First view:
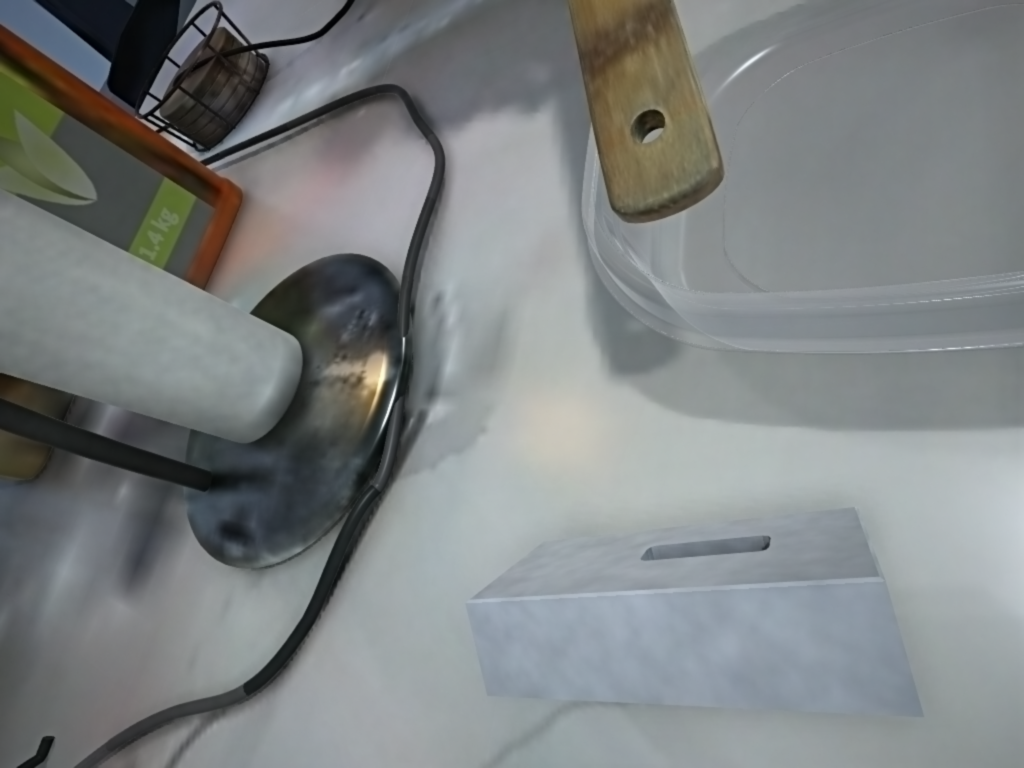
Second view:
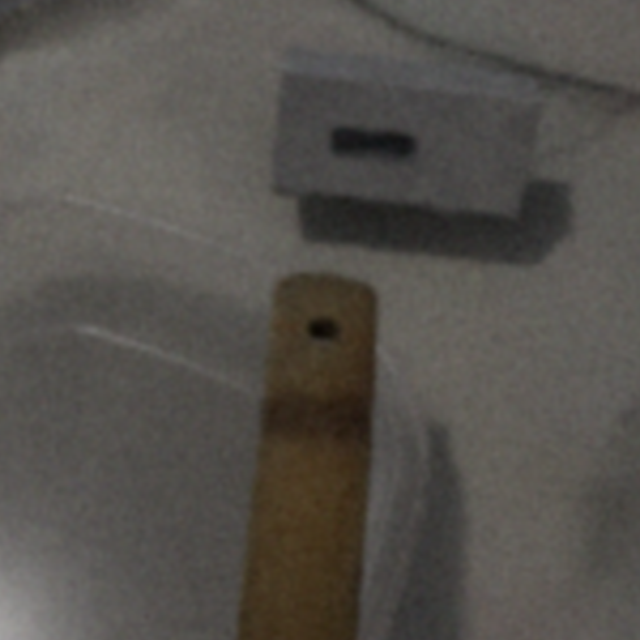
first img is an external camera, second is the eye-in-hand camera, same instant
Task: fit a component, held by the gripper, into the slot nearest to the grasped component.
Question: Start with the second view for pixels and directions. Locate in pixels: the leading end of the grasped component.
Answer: (326, 281)
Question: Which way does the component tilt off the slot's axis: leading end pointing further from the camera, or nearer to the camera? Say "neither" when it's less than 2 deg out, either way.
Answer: Nearer
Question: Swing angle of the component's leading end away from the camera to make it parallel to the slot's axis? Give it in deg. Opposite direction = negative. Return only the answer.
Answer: 12
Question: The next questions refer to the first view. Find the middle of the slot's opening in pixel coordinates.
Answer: (703, 548)
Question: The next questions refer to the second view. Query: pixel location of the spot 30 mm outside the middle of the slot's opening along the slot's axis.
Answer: (374, 192)
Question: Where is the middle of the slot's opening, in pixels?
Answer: (374, 146)
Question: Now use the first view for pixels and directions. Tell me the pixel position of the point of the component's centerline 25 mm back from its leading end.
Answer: (647, 114)
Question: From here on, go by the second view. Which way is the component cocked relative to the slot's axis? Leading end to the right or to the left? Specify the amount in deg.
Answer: 0 deg
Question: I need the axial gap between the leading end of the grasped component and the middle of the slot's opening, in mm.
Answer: 73.0
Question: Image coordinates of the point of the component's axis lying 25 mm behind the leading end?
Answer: (320, 360)
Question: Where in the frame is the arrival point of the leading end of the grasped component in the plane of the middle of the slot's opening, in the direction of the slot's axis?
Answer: (336, 150)
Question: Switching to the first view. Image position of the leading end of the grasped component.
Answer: (671, 210)
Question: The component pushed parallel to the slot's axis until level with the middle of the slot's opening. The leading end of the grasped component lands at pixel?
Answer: (760, 538)
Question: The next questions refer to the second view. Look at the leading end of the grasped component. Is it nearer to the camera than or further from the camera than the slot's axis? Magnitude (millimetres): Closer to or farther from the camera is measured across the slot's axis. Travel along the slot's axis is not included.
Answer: 1.7 mm further
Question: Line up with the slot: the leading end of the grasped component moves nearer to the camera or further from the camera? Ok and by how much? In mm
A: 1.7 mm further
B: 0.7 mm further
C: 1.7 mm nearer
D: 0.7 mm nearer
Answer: C
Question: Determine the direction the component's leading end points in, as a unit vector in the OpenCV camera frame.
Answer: [0.11, -0.64, 0.76]
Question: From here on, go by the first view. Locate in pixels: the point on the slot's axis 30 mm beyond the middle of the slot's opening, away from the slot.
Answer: (667, 413)
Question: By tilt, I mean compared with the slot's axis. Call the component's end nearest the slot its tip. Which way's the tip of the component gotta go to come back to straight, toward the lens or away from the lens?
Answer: Away
